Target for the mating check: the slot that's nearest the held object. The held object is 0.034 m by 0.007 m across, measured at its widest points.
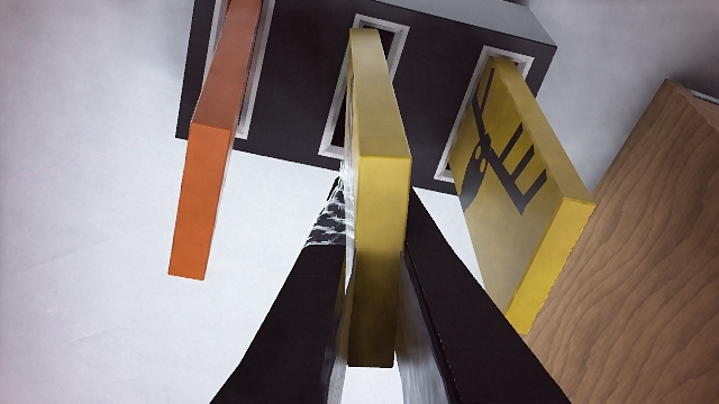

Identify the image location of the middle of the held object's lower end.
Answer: [360, 94]
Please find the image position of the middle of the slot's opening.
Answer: [361, 93]
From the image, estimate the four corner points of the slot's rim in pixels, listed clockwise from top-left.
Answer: [360, 22], [400, 31], [362, 157], [326, 150]
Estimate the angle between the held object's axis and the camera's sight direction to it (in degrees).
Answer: 15°
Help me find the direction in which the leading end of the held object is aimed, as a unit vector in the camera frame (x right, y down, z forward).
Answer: [-0.03, -0.41, 0.91]
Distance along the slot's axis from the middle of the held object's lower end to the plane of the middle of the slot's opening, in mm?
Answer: 4.8 mm
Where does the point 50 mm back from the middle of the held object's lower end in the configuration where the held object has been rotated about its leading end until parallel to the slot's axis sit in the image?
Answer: [371, 201]
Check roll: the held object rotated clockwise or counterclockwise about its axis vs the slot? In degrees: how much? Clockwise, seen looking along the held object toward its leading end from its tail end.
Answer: Counterclockwise, 11°
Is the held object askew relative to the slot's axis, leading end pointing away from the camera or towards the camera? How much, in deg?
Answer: Away, 10°
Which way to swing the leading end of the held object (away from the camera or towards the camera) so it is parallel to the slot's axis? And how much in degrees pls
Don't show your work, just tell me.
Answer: Towards, 10°
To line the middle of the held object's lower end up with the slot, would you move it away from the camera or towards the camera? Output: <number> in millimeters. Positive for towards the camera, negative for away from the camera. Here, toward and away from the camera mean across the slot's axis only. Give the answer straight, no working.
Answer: -2.1
